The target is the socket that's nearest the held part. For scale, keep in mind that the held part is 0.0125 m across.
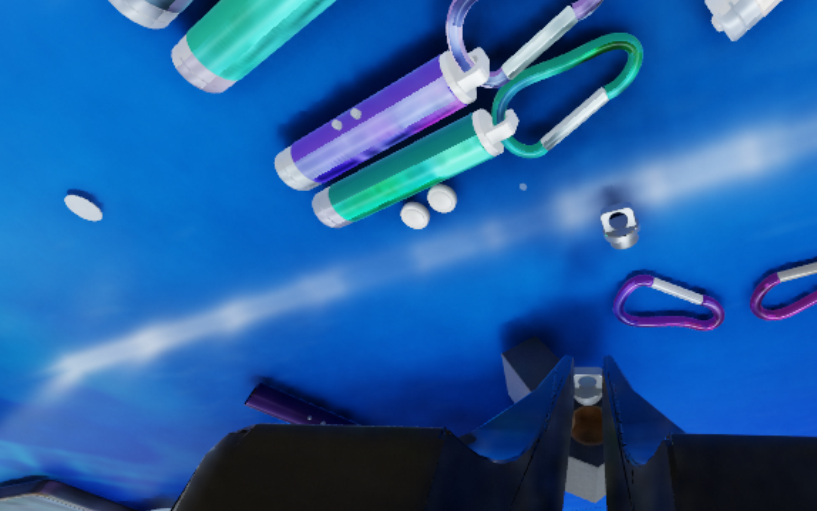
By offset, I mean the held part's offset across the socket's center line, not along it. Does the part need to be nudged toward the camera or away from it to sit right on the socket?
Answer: Toward it

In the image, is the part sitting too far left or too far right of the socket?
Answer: Left

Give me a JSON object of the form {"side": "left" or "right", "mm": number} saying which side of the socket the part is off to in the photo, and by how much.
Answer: {"side": "left", "mm": 1.8}

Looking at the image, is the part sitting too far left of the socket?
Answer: Yes
